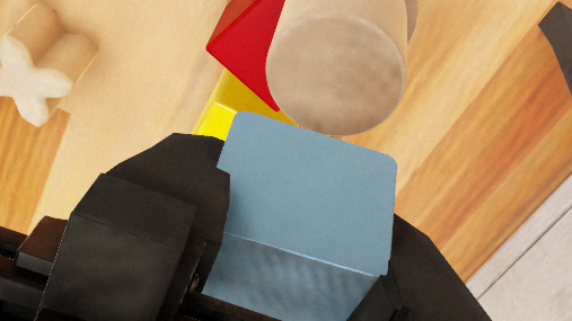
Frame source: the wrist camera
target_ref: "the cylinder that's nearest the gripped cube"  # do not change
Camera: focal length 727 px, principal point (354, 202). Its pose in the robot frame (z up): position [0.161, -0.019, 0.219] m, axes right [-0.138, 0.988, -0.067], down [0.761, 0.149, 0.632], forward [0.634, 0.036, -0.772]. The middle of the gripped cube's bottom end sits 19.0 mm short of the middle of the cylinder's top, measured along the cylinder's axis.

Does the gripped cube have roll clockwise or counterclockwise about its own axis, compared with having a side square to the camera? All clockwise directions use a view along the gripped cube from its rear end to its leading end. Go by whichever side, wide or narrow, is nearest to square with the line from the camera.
Clockwise
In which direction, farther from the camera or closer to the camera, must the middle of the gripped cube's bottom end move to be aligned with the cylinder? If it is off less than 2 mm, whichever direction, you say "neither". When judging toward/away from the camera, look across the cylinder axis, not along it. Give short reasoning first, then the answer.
Leading end at (298, 186), cylinder at (335, 80)
Gap along the axis ≈ 19.0 mm
Pushed straight on, it lands at (309, 132)
Its miss has a component of 55.5 px farther from the camera
Scale that way ≈ 4.1 px/mm
Offset = 55.5 / 4.1 = 13.5 mm
Answer: Closer
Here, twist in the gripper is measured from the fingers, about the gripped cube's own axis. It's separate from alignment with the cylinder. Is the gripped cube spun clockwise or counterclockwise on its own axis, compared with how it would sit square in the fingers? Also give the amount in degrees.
Counterclockwise, 6°
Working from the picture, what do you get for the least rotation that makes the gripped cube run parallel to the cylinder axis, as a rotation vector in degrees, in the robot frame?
[-1, -6, 0]
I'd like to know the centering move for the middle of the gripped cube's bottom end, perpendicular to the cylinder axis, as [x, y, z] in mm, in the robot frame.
[-13.4, 3.9, 0.0]
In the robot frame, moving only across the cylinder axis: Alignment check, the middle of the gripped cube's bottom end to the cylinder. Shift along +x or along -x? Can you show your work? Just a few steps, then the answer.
Move right ≈ 3.2 mm, along [0.05, 1.00, 0.00]
Move farther from the camera ≈ -13.5 mm, along [1.00, -0.05, 0.00]
x: 3.2 × 0.05 + -13.5 × 1.0 = -13.3 mm
Answer: -x
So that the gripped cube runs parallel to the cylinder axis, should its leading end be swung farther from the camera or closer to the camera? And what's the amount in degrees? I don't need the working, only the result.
Farther, 6°
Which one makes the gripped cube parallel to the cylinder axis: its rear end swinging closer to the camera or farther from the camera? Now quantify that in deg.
Closer, 6°
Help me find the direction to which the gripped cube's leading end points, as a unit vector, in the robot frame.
[-0.10, 0.01, -1.00]
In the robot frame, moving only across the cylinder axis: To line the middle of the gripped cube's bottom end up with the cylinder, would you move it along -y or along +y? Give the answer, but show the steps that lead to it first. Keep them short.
Move right ≈ 3.2 mm, along [0.05, 1.00, 0.00]
Move farther from the camera ≈ -13.5 mm, along [1.00, -0.05, 0.00]
y: 3.2 × 1.0 + -13.5 × -0.05 = 3.9 mm
Answer: +y
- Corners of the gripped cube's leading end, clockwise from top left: (237, 107), (397, 156), (348, 253), (209, 213)
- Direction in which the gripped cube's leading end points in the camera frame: [0.09, -0.70, 0.71]
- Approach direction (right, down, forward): [0.07, -0.63, 0.77]
